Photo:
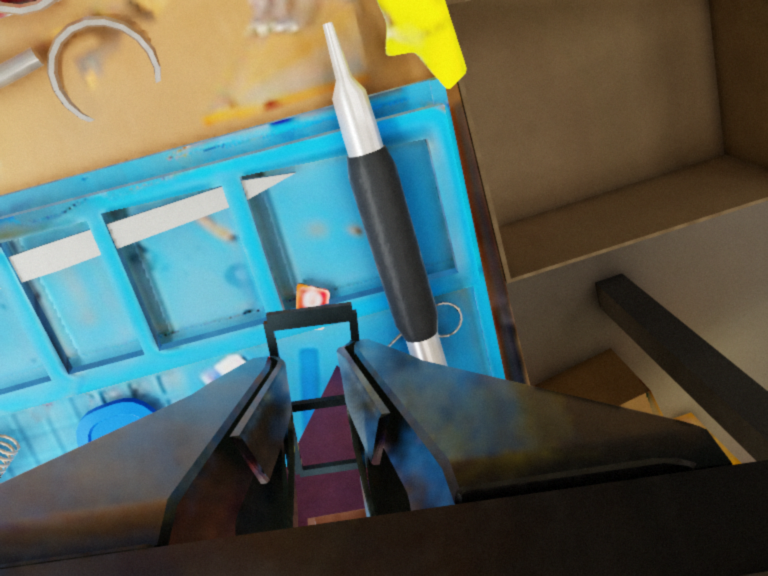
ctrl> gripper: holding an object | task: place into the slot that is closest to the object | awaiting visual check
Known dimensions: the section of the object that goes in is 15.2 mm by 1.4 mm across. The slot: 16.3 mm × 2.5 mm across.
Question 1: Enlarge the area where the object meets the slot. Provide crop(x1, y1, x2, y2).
crop(0, 136, 440, 576)
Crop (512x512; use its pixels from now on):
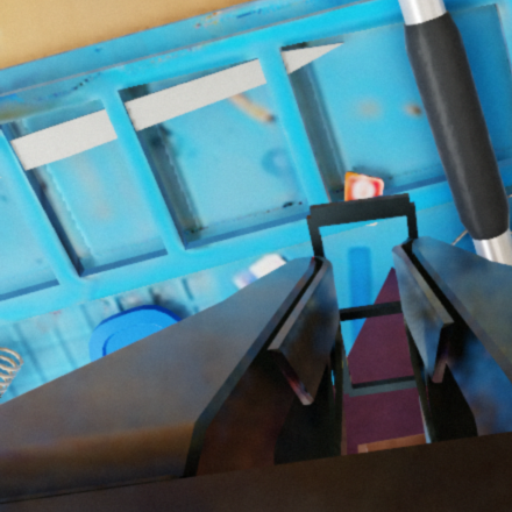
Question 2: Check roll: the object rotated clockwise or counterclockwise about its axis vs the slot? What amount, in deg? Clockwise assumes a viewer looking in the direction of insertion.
1 deg clockwise
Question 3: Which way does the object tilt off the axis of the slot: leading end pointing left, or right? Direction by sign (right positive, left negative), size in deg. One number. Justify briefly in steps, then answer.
Leading end at (388, 388)
30 mm back along its center line: (363, 218)
If it were straight, that would be at (360, 219)
The difference has a component of 3.6 px right
At about 6.86 px/mm, that's 3.6 / 6.86 = 0.5 mm
Its back end leans asin(0.5 / 30) = 1° that way, so its leading end points left
Final answer: -1
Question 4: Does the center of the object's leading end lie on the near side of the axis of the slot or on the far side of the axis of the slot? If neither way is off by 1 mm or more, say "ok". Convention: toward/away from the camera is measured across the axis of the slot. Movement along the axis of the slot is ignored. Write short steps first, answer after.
Leading end at (388, 388), slot at (413, 441)
Gap along the axis ≈ 14.0 mm
Pushed straight in, it lands at (400, 458)
Its miss has a component of 14.4 px to the near side
Scale that way ≈ 3.95 px/mm
Offset = 14.4 / 3.95 = 3.6 mm
Final answer: Near side
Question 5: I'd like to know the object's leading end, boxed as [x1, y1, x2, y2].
[344, 380, 432, 397]
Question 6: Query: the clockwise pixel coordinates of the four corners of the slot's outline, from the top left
(366, 444), (460, 428), (461, 437), (366, 454)
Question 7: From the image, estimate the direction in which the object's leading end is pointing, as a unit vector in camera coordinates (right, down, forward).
[0.10, 0.93, 0.37]
